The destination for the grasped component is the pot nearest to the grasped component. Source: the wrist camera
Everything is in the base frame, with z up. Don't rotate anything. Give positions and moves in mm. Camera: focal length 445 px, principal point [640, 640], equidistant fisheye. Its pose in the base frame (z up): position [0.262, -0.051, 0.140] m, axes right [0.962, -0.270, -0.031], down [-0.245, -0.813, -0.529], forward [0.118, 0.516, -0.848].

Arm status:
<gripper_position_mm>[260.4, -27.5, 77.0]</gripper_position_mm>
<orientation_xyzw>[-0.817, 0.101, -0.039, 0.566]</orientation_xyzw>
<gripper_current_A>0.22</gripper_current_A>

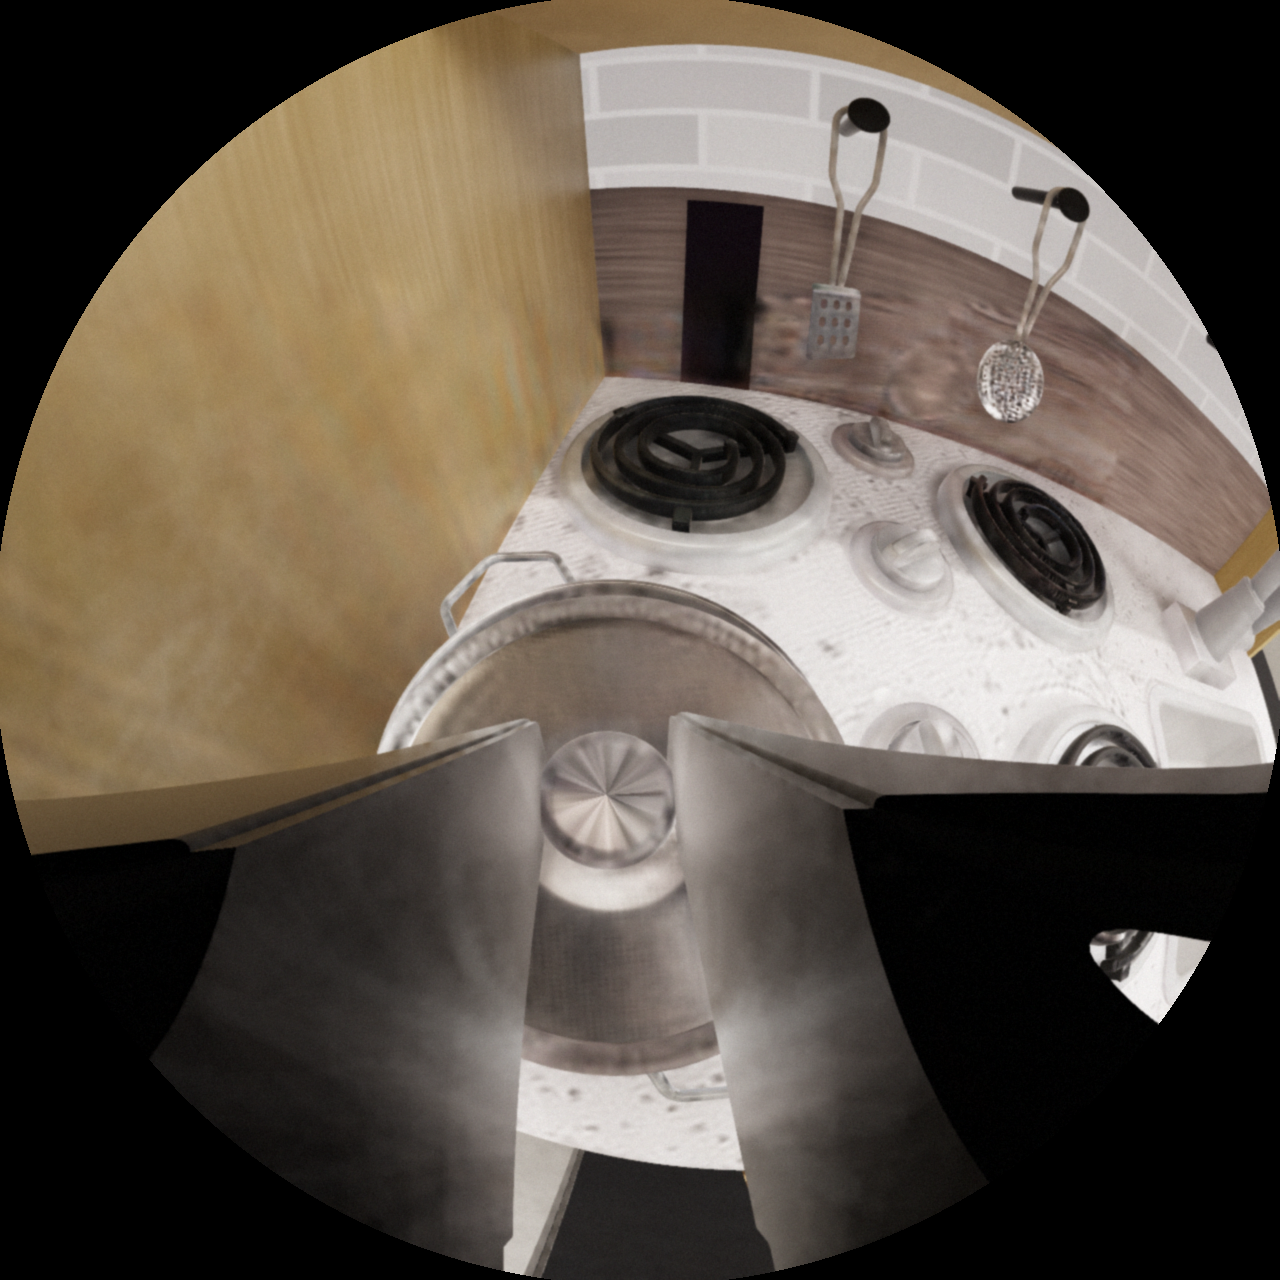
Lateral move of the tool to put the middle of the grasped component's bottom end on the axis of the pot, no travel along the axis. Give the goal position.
[258.6, -19.0, 77.0]
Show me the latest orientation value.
[-0.817, 0.101, -0.039, 0.566]
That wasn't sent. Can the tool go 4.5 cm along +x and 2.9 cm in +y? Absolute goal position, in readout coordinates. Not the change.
[305.4, 1.5, 77.0]
